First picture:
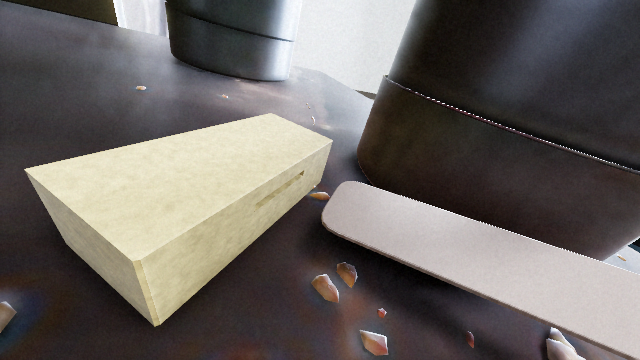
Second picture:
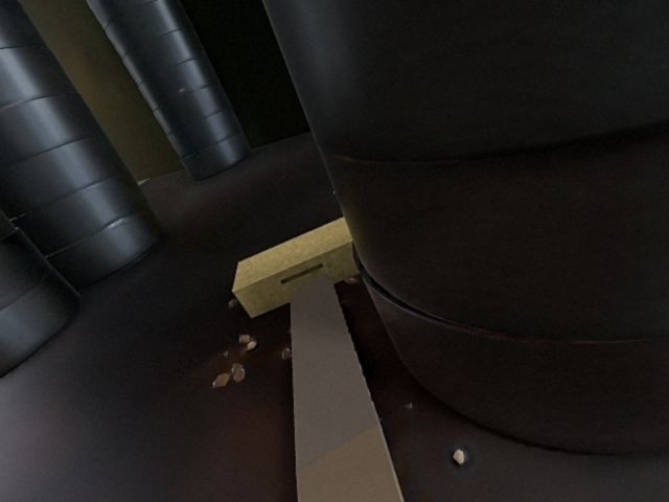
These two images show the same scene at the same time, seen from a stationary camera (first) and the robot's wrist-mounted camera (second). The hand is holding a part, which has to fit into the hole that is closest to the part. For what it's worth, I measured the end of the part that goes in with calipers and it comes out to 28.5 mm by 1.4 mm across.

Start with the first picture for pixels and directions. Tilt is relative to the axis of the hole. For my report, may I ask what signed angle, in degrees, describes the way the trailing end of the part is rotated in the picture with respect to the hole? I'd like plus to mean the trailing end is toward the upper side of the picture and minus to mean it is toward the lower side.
+7.1°
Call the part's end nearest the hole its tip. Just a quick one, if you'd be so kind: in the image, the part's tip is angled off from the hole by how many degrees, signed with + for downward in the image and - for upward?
+7.1°
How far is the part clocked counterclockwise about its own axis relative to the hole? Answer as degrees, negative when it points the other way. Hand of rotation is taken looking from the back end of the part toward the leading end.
8.1
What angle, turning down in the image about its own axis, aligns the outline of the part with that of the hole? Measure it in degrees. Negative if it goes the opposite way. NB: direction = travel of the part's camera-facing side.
-8.1
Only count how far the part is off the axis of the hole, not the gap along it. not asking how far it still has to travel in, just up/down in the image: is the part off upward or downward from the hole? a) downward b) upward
b
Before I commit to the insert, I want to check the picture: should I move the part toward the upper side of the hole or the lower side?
Move it toward the lower side in the picture.
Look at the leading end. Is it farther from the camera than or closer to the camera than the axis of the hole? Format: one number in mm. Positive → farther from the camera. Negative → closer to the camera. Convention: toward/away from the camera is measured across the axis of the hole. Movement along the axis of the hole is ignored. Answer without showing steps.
2.6
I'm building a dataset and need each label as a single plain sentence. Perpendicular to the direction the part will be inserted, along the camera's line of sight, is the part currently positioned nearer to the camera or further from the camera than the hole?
It is positioned further from the camera.
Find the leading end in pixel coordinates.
(330, 197)
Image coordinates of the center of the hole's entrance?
(283, 187)
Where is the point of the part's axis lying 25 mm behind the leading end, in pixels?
(400, 223)
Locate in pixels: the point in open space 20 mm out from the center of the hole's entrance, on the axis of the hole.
(330, 213)
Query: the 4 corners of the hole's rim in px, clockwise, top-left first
(255, 204), (304, 169), (302, 176), (254, 211)
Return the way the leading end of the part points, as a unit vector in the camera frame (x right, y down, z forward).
[-0.91, -0.32, 0.28]
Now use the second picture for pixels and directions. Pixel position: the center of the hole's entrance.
(301, 273)
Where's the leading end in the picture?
(309, 282)
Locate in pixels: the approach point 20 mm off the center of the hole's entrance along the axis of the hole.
(303, 291)
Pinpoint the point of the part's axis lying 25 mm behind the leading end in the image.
(312, 302)
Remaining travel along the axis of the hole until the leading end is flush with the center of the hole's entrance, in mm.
17.2 mm
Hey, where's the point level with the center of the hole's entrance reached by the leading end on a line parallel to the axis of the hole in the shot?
(307, 268)
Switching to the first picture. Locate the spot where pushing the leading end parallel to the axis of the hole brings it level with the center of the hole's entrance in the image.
(291, 177)
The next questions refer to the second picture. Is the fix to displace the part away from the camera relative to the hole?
Yes
